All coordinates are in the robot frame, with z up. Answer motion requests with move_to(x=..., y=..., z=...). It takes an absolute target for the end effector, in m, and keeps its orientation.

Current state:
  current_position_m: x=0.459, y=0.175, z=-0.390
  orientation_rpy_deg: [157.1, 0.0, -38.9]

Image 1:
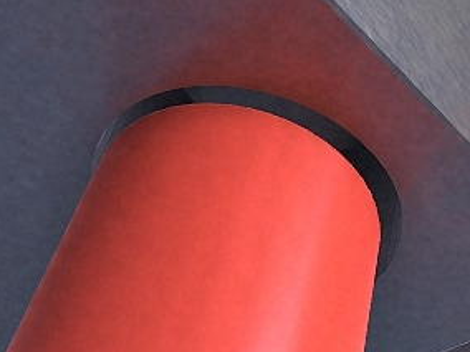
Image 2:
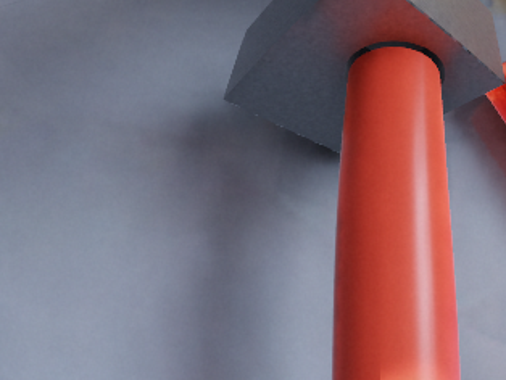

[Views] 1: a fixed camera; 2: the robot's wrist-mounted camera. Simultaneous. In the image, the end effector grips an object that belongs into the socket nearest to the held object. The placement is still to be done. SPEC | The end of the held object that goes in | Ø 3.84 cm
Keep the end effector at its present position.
move_to(x=0.459, y=0.175, z=-0.390)
